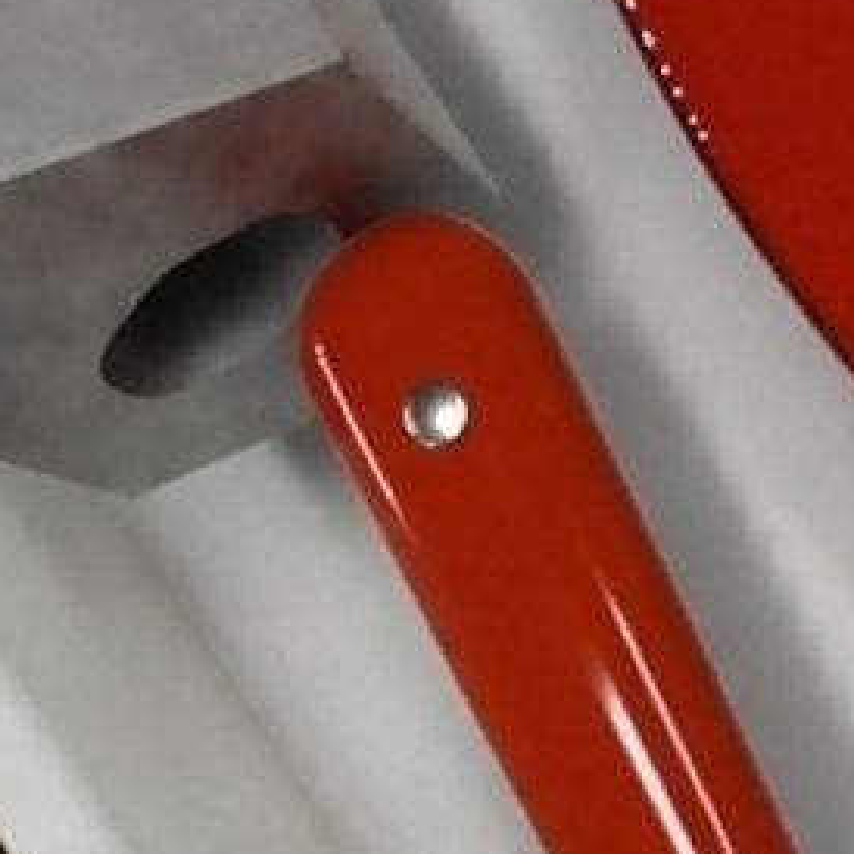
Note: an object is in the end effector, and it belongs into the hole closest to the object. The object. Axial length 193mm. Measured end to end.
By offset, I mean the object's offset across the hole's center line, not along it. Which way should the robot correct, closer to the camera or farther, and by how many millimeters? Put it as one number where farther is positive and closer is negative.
-1 mm
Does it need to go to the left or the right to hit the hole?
left
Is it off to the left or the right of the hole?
right
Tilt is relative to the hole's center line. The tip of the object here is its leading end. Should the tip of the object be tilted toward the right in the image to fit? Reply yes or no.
no
